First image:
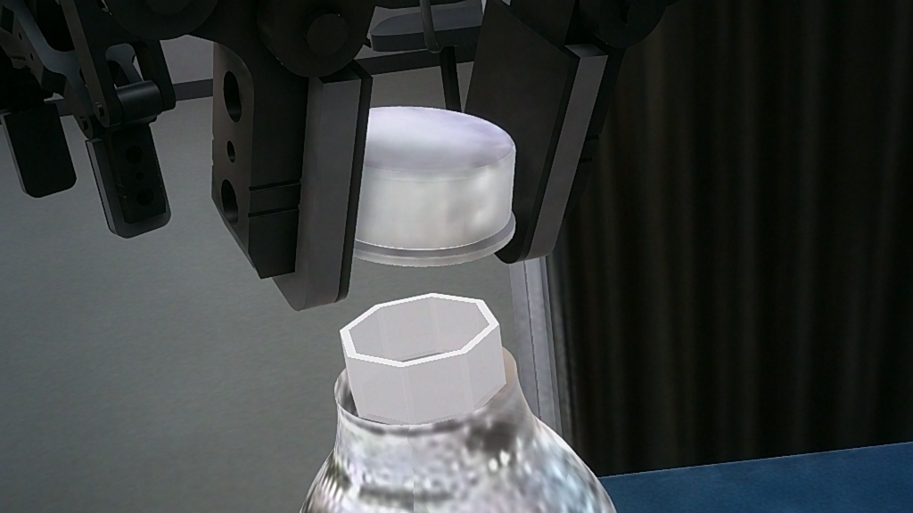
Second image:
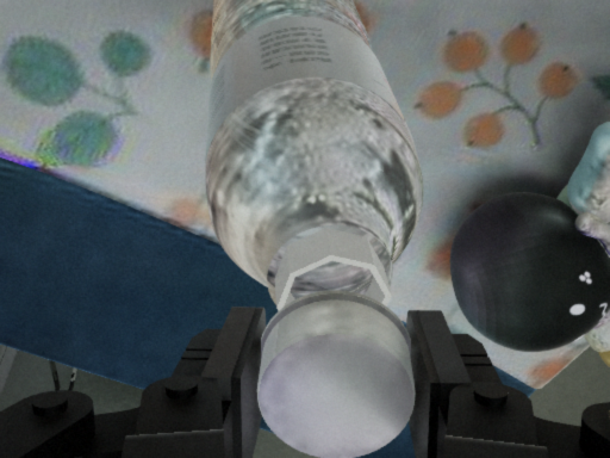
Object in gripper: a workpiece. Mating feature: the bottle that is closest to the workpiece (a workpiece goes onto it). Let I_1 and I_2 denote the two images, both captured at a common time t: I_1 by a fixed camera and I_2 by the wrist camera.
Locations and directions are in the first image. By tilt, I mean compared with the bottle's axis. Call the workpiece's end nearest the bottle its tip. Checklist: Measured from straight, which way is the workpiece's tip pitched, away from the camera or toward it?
The tip is pitched 5° away from the camera.

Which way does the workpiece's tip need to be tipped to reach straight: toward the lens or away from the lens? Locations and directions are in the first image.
Toward the lens, by 5°.
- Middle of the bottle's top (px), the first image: (418, 327)
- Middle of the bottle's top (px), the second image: (334, 302)
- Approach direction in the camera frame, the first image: [0.13, 0.92, 0.37]
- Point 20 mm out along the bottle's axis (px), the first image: (399, 209)

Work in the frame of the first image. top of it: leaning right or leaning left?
right

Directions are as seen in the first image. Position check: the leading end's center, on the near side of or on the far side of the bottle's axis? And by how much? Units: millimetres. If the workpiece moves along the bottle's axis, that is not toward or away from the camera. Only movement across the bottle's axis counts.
Far side, 1 mm

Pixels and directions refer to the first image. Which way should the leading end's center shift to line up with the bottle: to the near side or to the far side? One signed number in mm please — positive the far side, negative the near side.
-1
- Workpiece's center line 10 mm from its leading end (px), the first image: (415, 160)
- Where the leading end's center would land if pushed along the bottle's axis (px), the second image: (326, 302)
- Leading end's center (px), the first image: (412, 221)
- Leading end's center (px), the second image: (335, 356)
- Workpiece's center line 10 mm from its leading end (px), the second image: (335, 386)
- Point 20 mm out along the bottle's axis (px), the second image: (346, 365)
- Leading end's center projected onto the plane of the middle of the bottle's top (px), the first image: (427, 323)

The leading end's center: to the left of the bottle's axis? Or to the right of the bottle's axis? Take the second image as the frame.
Left

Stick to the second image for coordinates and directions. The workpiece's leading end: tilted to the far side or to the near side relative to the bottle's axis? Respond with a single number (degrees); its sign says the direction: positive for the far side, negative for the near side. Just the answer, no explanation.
10
